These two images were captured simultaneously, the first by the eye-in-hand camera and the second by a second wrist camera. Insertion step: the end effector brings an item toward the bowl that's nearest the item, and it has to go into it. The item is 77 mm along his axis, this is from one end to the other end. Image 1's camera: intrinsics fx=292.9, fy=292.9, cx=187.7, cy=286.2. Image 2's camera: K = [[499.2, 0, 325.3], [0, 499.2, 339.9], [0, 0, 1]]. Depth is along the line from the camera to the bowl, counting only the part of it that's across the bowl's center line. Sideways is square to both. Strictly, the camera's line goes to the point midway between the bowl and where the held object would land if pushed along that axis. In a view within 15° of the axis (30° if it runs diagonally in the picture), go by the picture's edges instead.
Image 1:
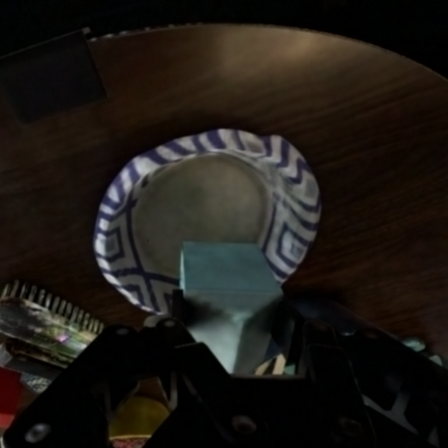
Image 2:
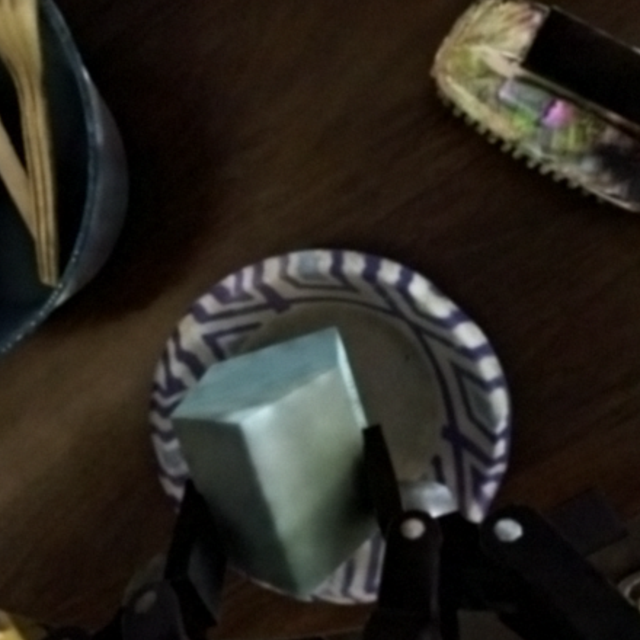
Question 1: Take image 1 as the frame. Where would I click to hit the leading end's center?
(216, 274)

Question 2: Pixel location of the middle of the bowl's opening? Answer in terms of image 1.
(210, 248)

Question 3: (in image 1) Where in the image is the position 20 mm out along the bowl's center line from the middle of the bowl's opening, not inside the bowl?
(216, 267)

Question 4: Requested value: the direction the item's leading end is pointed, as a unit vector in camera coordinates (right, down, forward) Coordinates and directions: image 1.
[-0.04, -0.59, 0.80]

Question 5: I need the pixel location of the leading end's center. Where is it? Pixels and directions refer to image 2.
(294, 404)

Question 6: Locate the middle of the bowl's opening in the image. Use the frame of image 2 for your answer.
(321, 439)

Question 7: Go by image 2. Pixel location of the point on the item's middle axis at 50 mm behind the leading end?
(283, 465)

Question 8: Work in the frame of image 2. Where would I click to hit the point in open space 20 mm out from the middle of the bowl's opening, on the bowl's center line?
(314, 457)

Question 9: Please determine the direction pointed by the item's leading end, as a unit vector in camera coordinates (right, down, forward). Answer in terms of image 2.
[0.00, -0.23, 0.97]

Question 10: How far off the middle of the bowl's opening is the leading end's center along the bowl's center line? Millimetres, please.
6.1 mm

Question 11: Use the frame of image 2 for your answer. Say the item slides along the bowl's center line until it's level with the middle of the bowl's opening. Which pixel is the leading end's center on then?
(297, 400)

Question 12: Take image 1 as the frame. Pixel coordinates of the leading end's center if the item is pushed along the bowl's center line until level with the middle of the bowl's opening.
(214, 268)

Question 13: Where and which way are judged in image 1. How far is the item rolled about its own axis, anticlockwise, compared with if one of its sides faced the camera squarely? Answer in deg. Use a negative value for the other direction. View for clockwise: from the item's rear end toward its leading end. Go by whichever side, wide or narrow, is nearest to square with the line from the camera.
-15

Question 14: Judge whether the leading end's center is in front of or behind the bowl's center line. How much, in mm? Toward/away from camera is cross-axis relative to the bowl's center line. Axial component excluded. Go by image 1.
behind, 18.5 mm

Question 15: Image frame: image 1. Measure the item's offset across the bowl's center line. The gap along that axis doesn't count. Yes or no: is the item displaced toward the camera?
No

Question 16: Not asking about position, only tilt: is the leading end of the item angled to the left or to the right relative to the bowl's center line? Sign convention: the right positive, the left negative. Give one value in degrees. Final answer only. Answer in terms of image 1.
3

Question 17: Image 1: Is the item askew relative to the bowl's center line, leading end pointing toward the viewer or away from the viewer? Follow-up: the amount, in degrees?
away, 8°

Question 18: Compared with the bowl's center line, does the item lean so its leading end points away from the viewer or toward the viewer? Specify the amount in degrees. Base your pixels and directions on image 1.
away, 8°
